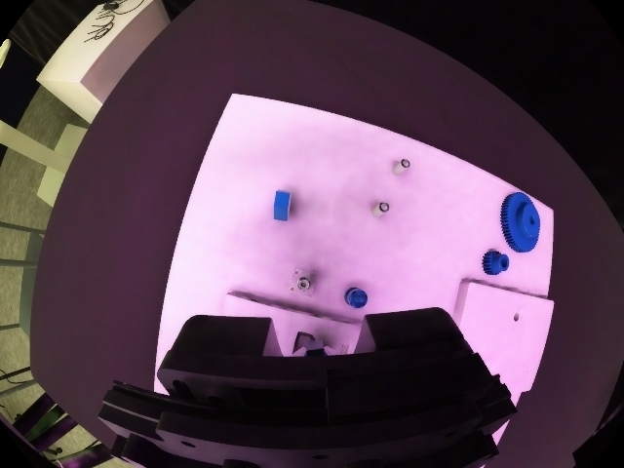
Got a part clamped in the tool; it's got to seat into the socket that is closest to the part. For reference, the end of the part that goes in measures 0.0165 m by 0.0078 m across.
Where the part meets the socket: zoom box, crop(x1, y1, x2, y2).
crop(260, 300, 360, 400)
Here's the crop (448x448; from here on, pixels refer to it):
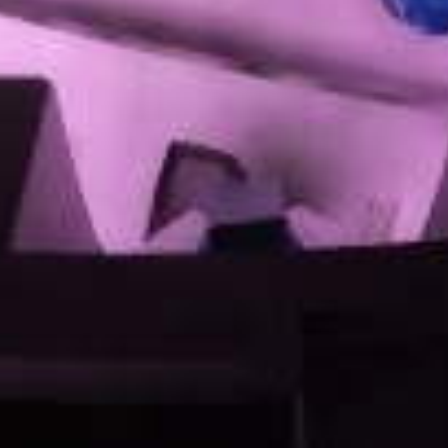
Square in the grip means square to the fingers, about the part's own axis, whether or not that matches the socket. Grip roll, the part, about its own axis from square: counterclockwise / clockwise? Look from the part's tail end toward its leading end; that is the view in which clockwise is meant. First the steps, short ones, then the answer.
Across its leading end, its midline runs from (222, 231) to (272, 225)
Square in the fingers, that would run from (222, 229) to (272, 227)
So it's rolled about 7° counterclockwise
So: counterclockwise
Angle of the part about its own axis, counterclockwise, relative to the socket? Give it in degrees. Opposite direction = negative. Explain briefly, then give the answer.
Across its leading end, its midline runs from (222, 231) to (272, 225)
Matched to the socket, that would run from (222, 223) to (272, 233)
So it's rolled about 22° counterclockwise
So: 22
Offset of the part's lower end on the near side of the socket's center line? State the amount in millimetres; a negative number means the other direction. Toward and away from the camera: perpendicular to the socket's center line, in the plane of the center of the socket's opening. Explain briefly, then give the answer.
Leading end at (247, 228), socket at (197, 215)
Gap along the axis ≈ 1.5 mm
Pushed straight in, it lands at (246, 225)
Its miss has a component of 18.8 px to the far side
Scale that way ≈ 5.84 px/mm
Offset = 18.8 / 5.84 = 3.2 mm
So: -3.2
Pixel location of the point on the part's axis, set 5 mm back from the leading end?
(248, 239)
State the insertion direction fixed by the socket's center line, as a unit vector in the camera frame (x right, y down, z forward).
[-0.08, 0.12, 0.99]
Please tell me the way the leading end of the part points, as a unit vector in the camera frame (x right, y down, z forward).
[-0.01, 0.12, 0.99]
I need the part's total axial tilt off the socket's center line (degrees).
4°
